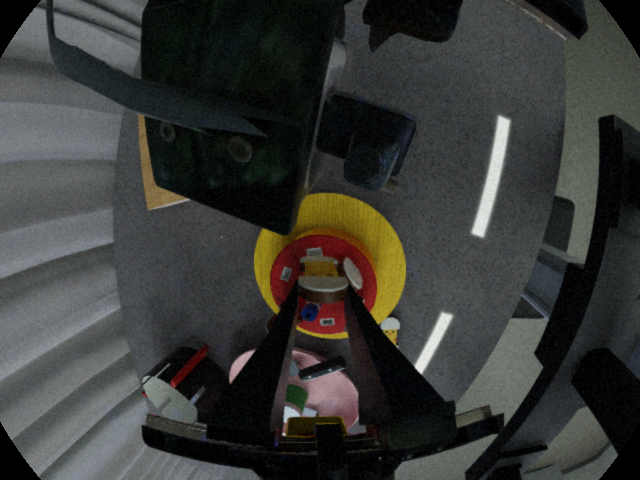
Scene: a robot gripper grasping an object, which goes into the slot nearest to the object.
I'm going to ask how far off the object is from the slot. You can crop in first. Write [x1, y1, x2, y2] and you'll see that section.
[290, 200, 390, 300]
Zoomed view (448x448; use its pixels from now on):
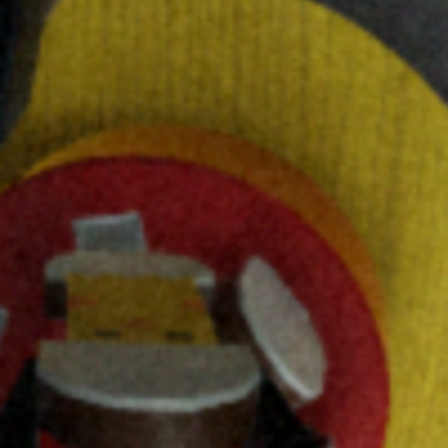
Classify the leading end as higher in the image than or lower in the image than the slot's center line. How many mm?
3.6 mm higher
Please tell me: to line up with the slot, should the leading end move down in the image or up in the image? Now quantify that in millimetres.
3.6 mm down
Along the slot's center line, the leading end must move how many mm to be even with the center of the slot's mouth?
Unclear at this size: probably 16 to 40 mm. A closer look would help.
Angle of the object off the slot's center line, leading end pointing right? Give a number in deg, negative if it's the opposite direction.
-15
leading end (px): [120, 252]
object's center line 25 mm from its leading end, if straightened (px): [86, 297]
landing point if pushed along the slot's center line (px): [145, 219]
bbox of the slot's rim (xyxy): [78, 217, 139, 252]
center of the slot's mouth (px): [108, 235]
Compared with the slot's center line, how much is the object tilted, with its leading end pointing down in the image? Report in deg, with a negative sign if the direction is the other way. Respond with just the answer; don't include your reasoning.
3
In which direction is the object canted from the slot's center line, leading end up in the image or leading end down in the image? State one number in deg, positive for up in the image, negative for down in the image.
-3
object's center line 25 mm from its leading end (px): [127, 289]
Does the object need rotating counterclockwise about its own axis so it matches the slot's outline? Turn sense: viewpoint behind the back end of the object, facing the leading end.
yes
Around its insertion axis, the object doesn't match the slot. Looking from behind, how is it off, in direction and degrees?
Clockwise by 12°
